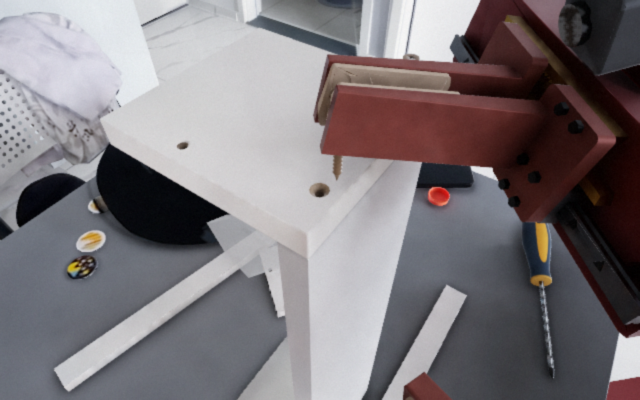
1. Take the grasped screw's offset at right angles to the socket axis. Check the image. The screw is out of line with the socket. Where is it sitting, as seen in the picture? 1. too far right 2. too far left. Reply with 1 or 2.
1
